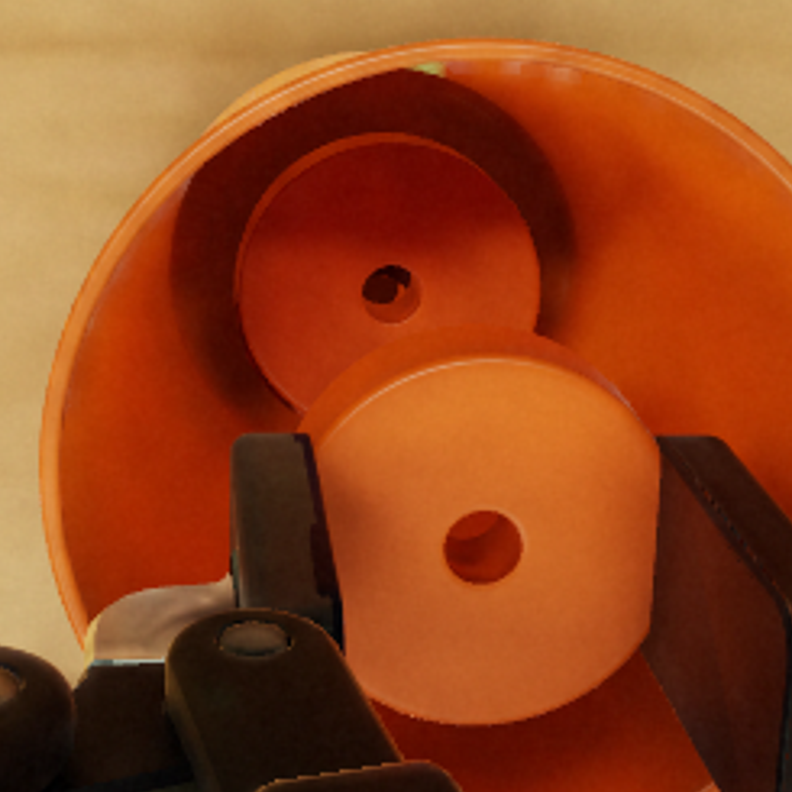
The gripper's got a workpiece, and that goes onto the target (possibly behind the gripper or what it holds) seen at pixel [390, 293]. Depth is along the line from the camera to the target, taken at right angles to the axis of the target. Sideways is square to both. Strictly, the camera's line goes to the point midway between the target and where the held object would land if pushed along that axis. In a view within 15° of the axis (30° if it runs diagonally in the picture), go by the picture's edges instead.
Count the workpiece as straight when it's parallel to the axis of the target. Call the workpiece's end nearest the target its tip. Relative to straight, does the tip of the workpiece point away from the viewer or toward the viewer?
toward
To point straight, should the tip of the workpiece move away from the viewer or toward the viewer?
away
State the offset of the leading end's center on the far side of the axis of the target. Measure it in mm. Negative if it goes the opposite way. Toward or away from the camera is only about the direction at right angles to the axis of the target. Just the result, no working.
10.0
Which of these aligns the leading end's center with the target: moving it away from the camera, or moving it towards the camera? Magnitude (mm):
towards, 10.0 mm
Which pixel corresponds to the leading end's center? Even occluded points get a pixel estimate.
[464, 501]
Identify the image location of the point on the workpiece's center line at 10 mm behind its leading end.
[484, 546]
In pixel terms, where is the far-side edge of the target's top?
[453, 426]
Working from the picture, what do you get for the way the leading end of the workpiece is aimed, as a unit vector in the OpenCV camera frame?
[-0.03, -0.20, 0.98]
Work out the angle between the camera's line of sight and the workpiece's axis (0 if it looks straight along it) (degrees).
26°
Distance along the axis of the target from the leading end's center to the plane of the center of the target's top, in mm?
43.4 mm
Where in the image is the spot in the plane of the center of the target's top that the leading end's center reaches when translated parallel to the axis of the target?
[406, 374]
